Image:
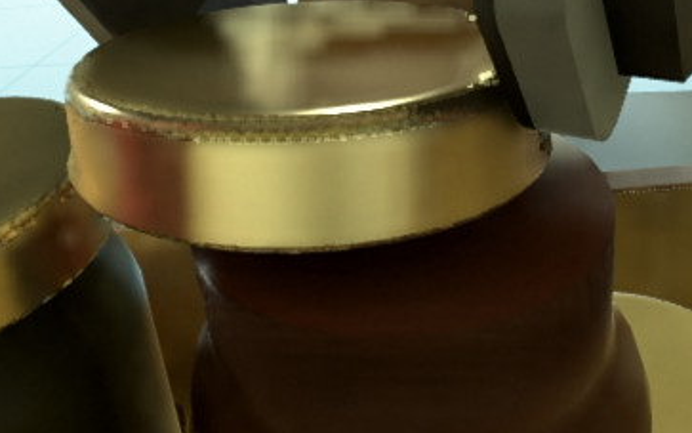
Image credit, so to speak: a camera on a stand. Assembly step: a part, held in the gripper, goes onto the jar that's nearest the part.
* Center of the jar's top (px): (390, 191)
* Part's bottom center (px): (305, 136)
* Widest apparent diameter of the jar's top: 430 px
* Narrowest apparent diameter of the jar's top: 235 px
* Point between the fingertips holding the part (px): (282, 8)
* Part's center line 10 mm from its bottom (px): (300, 49)
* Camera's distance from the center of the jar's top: 8.1 cm
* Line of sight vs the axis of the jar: 58.3 deg
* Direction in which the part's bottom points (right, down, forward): [0.07, 0.96, 0.27]
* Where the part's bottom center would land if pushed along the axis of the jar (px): (310, 173)

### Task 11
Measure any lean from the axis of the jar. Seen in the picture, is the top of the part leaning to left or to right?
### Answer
right

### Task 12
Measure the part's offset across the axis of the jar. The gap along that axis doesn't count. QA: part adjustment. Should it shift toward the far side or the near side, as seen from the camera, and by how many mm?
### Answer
Near side, 6 mm

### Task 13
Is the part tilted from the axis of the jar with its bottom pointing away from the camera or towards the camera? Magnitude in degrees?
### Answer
6.0 deg towards

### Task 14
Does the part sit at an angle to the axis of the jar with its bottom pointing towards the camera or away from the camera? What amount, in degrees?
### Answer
6.0 deg towards
